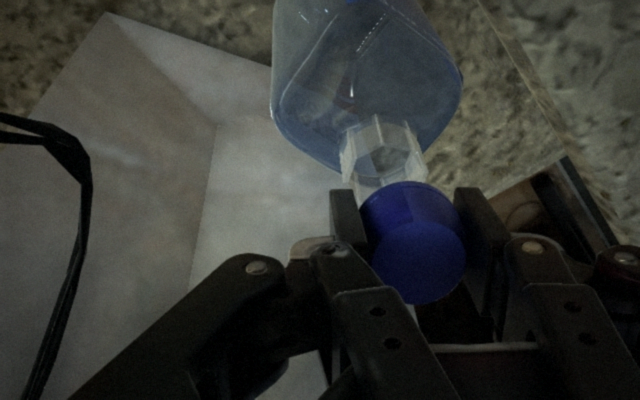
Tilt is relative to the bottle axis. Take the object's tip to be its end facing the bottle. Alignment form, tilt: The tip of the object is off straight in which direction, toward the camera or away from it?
The tip is off straight by 14° away from the camera.
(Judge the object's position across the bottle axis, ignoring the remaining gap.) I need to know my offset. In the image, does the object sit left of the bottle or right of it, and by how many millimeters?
Right of it, 1.8 mm
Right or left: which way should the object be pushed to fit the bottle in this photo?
It should be pushed to the left.
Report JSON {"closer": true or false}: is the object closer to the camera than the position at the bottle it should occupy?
{"closer": false}
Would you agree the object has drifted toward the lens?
No
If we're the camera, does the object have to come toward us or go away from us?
toward us
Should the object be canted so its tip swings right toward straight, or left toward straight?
Right
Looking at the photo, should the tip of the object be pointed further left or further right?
It should be pointed further right.
